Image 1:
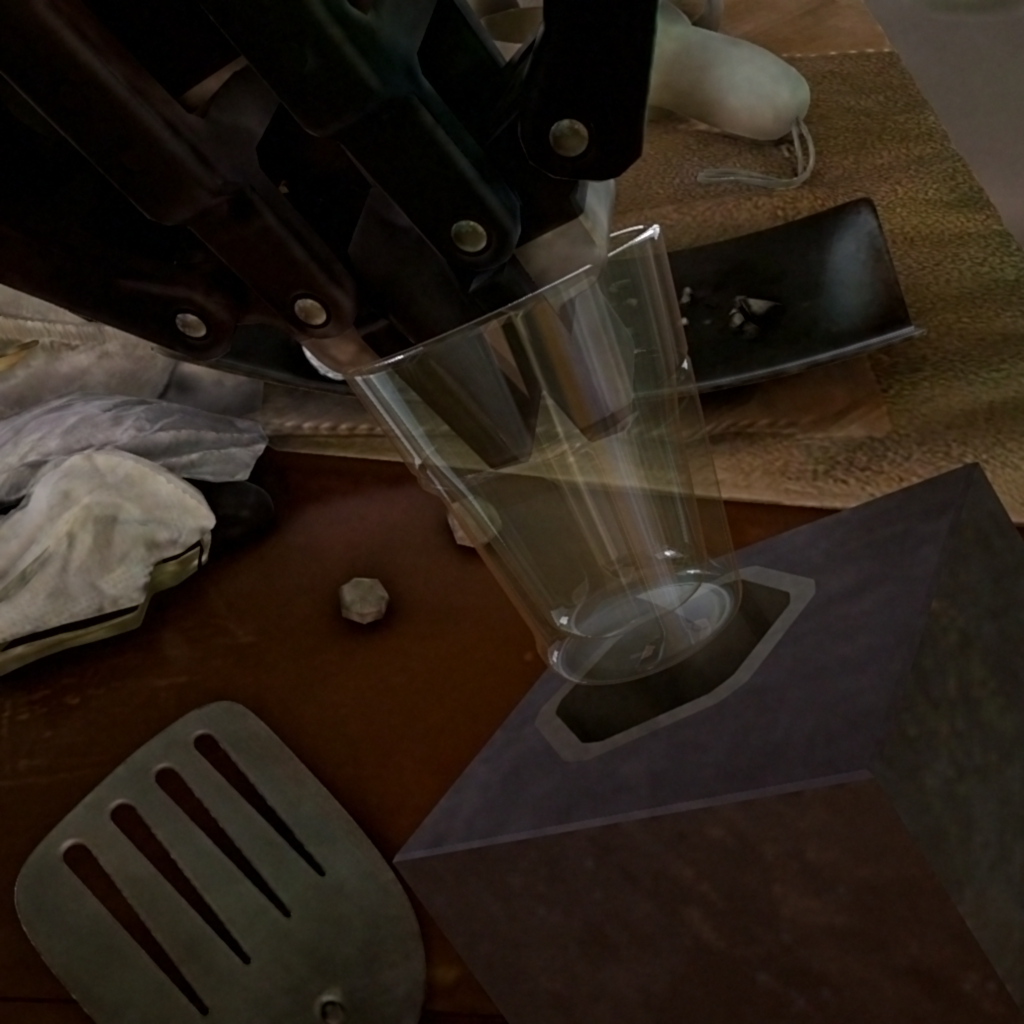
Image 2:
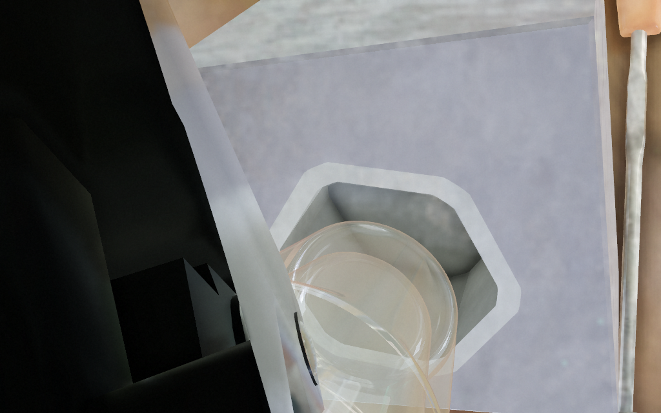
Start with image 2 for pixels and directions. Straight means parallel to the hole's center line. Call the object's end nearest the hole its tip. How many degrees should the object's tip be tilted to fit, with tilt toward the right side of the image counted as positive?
-4.9°
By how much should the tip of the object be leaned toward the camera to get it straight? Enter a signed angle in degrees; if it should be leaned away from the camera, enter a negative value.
9.7°
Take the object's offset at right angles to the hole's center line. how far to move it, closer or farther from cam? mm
closer, 3.0 mm
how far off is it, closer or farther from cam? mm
farther, 3.0 mm
